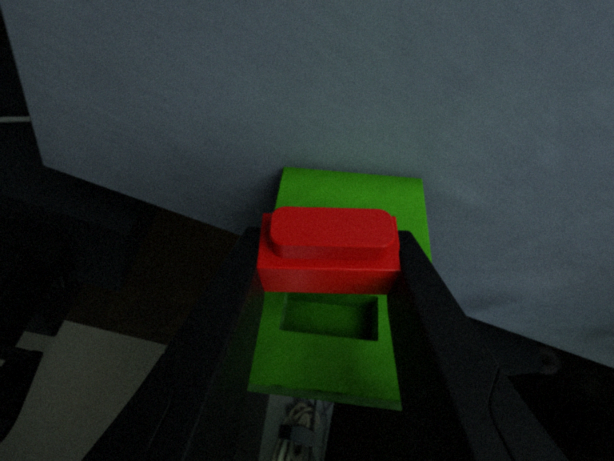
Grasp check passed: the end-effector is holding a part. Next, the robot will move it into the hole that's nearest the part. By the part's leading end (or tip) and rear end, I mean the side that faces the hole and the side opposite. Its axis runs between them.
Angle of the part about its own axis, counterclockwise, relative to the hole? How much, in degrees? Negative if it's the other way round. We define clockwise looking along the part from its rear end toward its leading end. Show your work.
Across its leading end, its midline runs from (265, 266) to (385, 269)
Matched to the hole, that would run from (265, 261) to (385, 274)
So it's rolled about 5° counterclockwise
So: 5
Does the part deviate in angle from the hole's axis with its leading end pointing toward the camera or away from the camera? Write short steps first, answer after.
Leading end at (325, 267)
20 mm back along its center line: (329, 230)
If it were straight, that would be at (329, 226)
The difference has a component of 3.9 px toward the camera
At about 3.76 px/mm, that's 3.9 / 3.76 = 1.0 mm
Its rear end leans asin(1.0 / 20) = 3° that way, so its leading end points away from the camera
So: away
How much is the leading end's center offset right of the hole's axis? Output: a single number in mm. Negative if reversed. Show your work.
Leading end at (325, 267), hole at (329, 312)
Gap along the axis ≈ 33.6 mm
Pushed straight in, it lands at (320, 310)
Its miss has a component of 10.0 px left
Scale that way ≈ 2.8 px/mm
Offset = 10.0 / 2.8 = 3.6 mm
So: -3.6
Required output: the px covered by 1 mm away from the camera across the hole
2.7
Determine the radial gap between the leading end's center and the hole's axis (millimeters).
3.6 mm
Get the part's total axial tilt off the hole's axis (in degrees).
3°
